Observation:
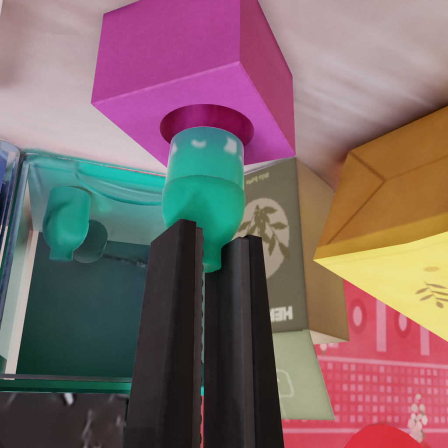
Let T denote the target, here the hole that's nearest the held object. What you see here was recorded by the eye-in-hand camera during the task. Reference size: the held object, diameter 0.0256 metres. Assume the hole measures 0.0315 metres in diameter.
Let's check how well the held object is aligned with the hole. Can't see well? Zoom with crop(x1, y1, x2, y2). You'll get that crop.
crop(120, 40, 330, 250)
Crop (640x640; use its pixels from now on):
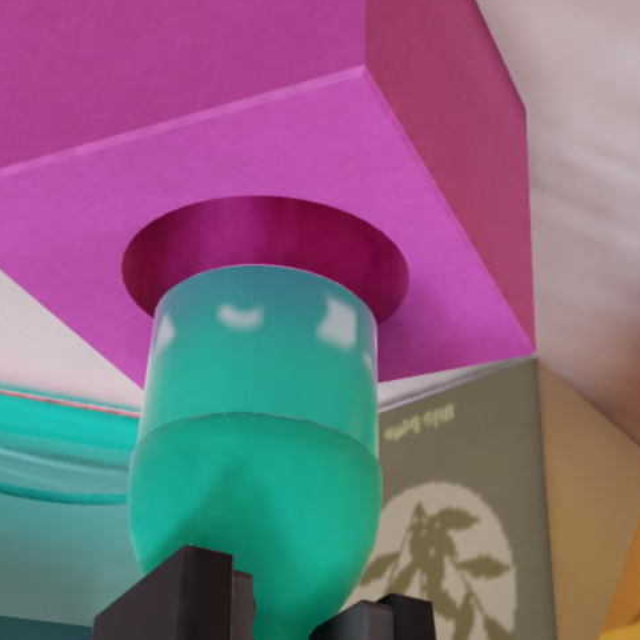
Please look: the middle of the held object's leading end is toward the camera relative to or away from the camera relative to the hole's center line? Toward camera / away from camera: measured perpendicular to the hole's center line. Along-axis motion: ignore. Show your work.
Leading end at (266, 320), hole at (265, 281)
Gap along the axis ≈ 6.6 mm
Pushed straight in, it lands at (268, 267)
Its miss has a component of 13.8 px toward the camera
Scale that way ≈ 4.98 px/mm
Offset = 13.8 / 4.98 = 2.8 mm
Answer: Toward
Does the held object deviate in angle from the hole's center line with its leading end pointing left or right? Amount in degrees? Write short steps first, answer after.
Leading end at (266, 320)
20 mm back along its center line: (255, 494)
If it were straight, that would be at (260, 493)
The difference has a component of 4.7 px left
At about 9.88 px/mm, that's 4.7 / 9.88 = 0.5 mm
Its rear end leans asin(0.5 / 20) = 1° that way, so its leading end points right
Answer: 1 degree right
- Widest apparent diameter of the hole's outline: 288 px
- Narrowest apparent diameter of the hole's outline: 154 px
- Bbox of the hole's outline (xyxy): [121, 195, 409, 351]
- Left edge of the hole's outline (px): (121, 274)
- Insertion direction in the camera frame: [0.02, -0.94, 0.35]
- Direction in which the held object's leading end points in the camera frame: [0.04, -0.94, 0.35]
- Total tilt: 1 degree
